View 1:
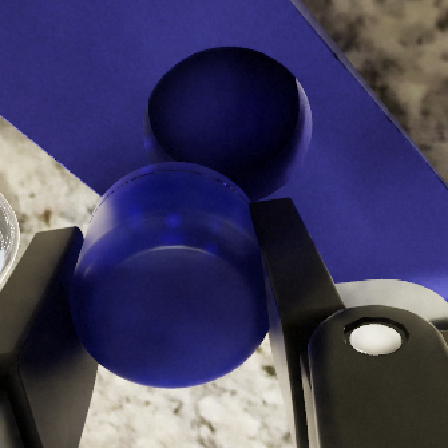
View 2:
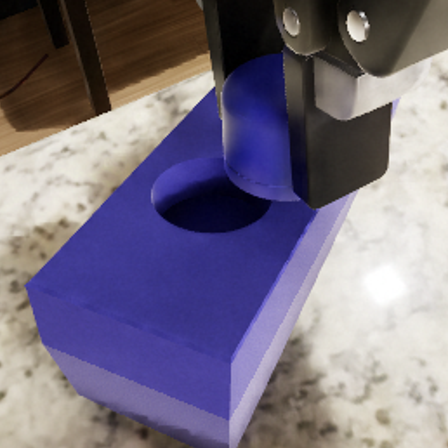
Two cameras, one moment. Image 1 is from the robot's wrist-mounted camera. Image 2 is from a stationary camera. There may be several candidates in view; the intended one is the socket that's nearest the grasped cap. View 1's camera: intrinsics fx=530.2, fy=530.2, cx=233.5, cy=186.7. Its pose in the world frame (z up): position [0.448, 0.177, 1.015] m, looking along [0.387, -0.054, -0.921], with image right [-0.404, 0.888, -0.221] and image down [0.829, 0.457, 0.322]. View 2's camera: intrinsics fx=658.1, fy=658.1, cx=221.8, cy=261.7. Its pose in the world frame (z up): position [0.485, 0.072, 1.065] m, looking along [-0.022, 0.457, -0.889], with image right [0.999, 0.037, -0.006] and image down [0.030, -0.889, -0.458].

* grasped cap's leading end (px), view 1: (175, 241)
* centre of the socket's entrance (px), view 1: (228, 132)
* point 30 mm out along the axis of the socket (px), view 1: (241, 210)
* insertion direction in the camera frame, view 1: [-0.07, -0.45, 0.89]
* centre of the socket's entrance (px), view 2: (212, 192)
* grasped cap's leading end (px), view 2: (286, 161)
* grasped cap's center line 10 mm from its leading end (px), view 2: (287, 126)
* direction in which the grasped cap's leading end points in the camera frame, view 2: [0.06, 0.71, 0.70]
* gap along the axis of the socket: 0.013 m
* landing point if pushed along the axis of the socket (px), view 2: (283, 202)
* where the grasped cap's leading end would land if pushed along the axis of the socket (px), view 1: (177, 207)
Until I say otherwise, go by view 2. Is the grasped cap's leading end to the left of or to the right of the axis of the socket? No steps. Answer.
right
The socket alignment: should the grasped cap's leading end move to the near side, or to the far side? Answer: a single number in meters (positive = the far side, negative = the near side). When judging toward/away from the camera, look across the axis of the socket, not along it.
0.003
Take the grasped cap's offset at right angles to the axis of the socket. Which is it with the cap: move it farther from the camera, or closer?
Move it farther from the camera, 3 mm.
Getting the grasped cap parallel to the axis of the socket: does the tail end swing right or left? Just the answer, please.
right
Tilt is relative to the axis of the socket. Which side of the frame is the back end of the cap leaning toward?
Left
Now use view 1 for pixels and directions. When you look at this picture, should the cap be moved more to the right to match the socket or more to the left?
right
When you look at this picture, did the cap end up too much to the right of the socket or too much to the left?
left
